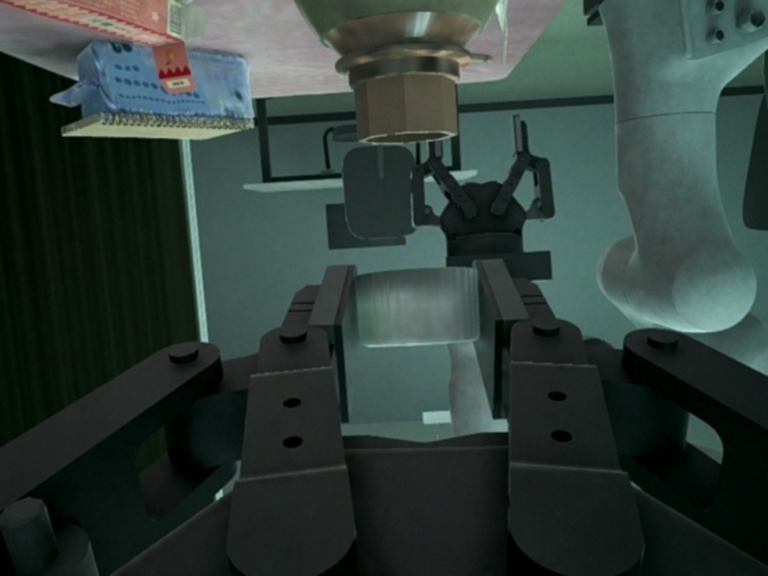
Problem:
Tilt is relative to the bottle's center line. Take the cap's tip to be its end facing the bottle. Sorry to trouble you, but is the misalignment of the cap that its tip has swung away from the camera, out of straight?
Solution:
Yes
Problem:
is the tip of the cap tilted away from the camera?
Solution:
yes
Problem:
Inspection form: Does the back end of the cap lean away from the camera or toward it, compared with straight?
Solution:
The back end leans 10° toward the camera.
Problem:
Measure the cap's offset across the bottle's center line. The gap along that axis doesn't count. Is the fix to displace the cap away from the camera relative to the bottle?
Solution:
Yes
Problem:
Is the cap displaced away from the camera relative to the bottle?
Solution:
No
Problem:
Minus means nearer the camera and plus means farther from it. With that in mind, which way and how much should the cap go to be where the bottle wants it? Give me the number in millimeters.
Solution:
+5.0 mm
